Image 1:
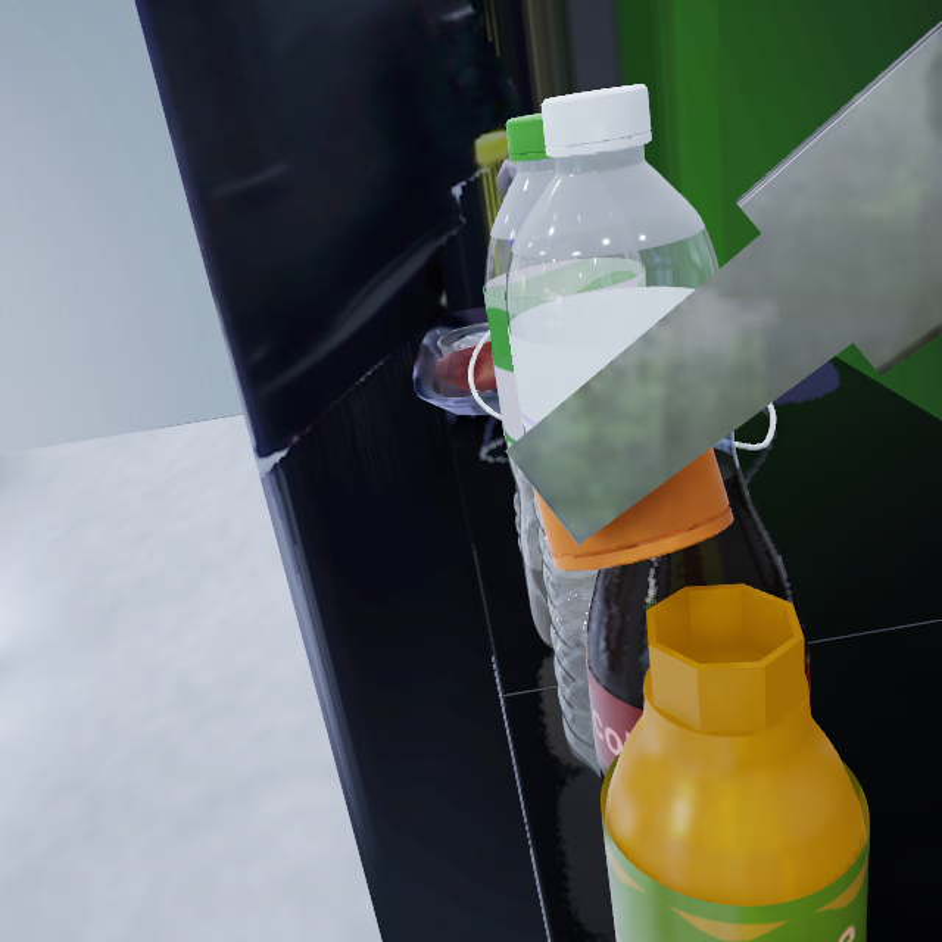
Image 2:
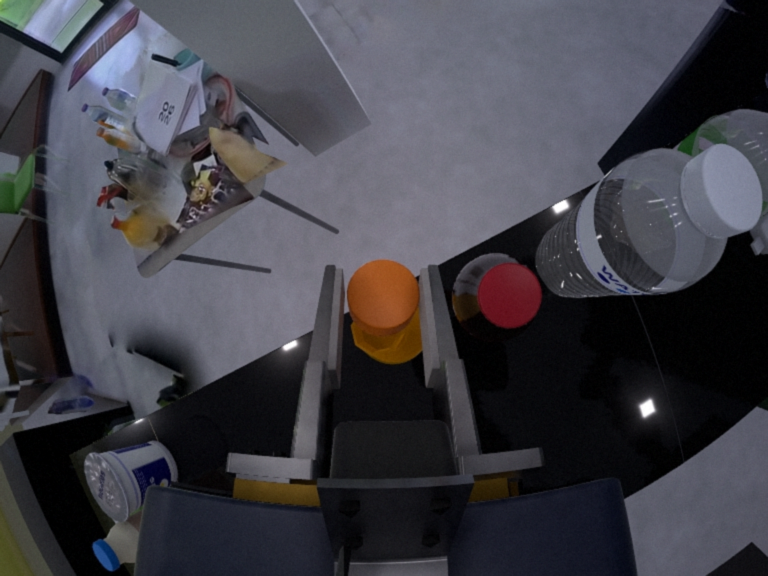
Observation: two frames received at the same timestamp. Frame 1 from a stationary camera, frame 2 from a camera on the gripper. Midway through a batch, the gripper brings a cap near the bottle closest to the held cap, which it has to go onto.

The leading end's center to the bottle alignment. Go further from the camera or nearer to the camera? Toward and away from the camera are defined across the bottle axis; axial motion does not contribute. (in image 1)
Nearer

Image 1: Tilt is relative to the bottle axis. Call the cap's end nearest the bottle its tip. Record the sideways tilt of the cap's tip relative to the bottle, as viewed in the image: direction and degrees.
Right, 12°

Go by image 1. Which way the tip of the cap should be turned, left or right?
It should be turned to the left.

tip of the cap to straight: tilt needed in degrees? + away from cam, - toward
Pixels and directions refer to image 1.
+19°

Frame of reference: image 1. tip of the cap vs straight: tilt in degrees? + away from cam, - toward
-19°

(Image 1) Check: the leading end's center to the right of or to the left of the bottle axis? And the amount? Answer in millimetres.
Left, 12.5 mm

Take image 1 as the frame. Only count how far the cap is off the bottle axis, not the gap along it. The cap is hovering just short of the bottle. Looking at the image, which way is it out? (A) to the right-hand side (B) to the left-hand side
B

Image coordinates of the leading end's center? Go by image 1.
(643, 544)

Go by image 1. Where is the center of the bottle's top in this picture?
(721, 623)

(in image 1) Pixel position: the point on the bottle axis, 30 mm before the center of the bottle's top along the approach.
(714, 464)

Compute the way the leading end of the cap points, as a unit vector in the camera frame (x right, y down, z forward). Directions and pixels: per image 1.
[0.28, 0.96, 0.04]

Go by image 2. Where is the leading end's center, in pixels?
(382, 303)

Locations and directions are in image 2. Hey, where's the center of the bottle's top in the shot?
(375, 330)

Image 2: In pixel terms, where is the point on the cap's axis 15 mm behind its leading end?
(383, 294)

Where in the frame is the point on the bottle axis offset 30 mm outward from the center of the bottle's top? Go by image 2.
(357, 335)

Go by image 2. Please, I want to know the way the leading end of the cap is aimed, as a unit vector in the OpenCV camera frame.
[-0.04, 0.30, 0.95]

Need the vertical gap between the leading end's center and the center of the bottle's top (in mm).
11.3 mm

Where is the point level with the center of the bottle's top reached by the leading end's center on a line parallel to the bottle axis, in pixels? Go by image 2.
(387, 303)

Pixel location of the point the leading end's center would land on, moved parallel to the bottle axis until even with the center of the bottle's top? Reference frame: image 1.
(647, 598)

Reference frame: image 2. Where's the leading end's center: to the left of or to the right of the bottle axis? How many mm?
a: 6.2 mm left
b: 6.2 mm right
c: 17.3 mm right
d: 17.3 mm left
b

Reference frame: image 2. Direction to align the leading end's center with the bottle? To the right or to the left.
Left

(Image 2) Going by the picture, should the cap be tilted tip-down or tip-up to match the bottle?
tip-up

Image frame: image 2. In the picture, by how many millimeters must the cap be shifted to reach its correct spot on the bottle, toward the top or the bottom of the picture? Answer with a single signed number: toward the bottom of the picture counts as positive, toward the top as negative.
+14.0 mm

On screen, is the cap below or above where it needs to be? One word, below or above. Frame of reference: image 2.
above
